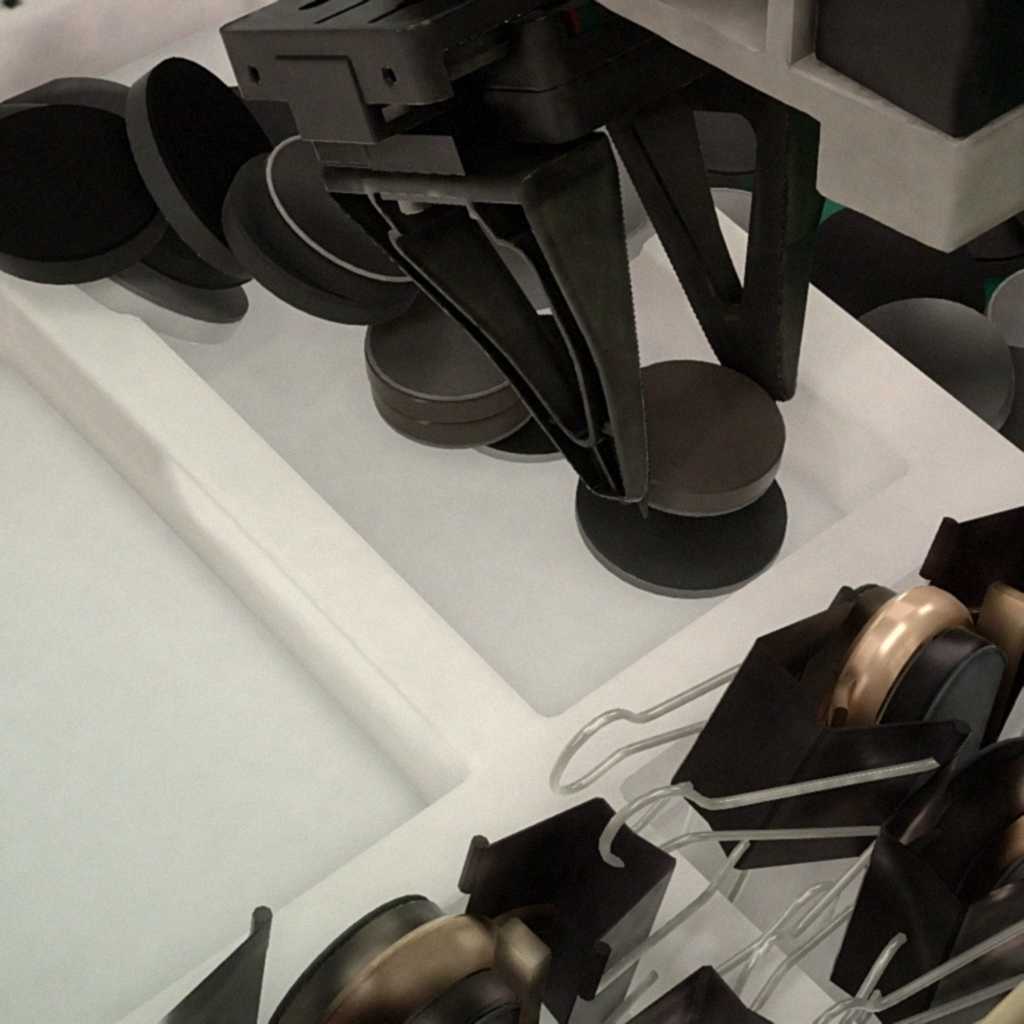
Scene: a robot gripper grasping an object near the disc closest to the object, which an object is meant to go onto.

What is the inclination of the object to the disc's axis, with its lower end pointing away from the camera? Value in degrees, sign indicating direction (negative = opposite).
-1

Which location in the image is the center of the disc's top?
(681, 504)

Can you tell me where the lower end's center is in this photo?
(689, 449)

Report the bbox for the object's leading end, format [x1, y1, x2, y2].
[599, 384, 778, 517]

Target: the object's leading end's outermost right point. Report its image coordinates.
(778, 464)

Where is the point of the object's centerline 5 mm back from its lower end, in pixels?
(692, 431)

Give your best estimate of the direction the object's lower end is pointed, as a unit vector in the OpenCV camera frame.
[-0.07, 0.66, 0.75]

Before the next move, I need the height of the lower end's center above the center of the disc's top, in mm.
15.7 mm

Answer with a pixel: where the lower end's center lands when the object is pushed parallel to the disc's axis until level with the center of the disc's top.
(680, 504)

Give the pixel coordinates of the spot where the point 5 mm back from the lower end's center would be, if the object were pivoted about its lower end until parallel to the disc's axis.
(692, 431)
